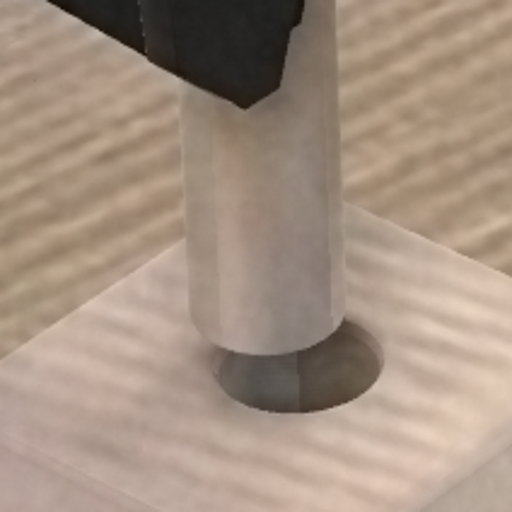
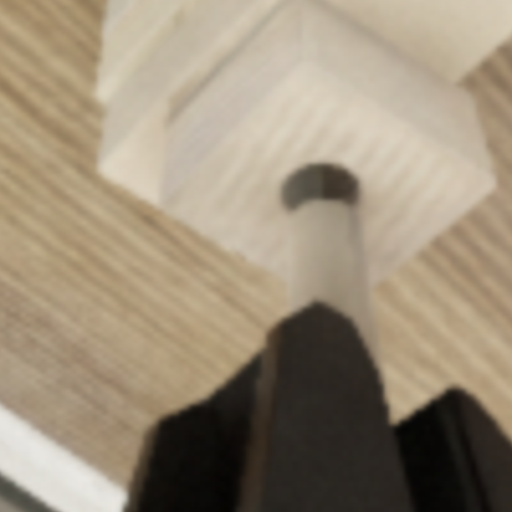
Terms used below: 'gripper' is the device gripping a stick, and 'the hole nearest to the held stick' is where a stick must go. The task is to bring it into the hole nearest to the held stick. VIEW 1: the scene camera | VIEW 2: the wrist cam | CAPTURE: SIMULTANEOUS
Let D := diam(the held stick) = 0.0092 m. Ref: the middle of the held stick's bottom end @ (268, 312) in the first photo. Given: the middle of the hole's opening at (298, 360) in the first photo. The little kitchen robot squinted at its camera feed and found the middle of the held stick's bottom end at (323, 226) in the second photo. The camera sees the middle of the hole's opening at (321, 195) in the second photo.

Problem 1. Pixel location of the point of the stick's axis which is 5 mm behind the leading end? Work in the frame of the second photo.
(326, 258)

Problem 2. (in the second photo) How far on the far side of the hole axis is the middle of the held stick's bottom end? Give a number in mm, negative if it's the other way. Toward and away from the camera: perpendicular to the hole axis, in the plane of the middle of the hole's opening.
1.6

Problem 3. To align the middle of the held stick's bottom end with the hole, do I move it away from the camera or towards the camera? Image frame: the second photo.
Towards

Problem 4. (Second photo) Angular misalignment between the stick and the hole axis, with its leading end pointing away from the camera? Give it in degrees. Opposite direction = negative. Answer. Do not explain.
1

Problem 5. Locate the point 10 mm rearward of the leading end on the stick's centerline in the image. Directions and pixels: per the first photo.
(262, 171)

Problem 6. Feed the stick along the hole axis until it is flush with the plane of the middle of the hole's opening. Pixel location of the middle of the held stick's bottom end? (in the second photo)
(321, 205)

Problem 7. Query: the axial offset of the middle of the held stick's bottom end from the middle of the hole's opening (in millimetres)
3.4

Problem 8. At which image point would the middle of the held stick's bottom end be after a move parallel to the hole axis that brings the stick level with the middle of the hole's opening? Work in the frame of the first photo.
(271, 360)

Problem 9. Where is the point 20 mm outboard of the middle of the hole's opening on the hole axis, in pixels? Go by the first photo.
(280, 73)
